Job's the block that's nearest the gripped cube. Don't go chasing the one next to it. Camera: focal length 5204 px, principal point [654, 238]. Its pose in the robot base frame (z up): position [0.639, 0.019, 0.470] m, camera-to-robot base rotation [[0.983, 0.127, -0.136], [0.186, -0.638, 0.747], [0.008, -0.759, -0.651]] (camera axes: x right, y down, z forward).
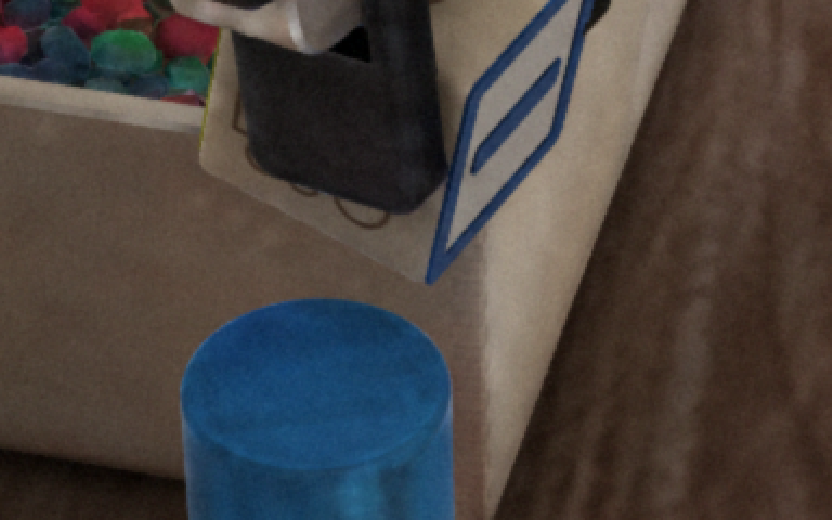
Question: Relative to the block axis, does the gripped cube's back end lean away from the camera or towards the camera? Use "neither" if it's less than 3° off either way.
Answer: towards
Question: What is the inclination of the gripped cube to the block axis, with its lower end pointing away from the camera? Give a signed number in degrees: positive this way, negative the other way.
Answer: 5.4
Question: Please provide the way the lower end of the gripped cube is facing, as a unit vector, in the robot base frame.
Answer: [-0.15, 0.06, -0.99]
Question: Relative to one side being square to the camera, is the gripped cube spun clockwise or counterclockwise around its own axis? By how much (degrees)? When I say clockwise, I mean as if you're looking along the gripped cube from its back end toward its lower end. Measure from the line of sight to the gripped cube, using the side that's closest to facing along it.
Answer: 26.5° clockwise
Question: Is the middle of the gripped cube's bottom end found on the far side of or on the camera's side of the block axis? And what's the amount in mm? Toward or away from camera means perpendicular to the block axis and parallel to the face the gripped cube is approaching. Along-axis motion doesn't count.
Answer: 20.5 mm to the far side
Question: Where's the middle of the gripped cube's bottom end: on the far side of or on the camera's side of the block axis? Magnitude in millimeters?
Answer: 20.5 mm to the far side
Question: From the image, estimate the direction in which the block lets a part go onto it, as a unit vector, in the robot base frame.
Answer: [0.00, 0.00, -1.00]
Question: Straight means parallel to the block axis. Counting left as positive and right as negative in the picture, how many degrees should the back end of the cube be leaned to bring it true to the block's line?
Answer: 7.2°
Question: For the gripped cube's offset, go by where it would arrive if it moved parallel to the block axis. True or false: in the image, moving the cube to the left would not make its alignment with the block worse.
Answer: True
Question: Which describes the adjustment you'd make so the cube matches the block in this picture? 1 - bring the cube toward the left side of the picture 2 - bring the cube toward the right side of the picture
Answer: 1
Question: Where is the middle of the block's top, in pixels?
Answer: [315, 382]
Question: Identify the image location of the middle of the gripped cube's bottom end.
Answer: [377, 152]
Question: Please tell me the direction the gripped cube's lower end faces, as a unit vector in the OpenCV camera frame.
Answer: [-0.14, 0.69, 0.71]
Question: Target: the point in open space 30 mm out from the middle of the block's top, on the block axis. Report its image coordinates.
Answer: [305, 170]
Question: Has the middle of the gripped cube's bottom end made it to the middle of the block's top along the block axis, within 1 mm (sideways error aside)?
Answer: no
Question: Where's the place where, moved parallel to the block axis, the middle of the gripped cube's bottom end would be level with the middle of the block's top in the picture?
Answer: [381, 256]
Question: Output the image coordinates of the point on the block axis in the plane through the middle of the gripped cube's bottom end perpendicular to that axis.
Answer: [310, 277]
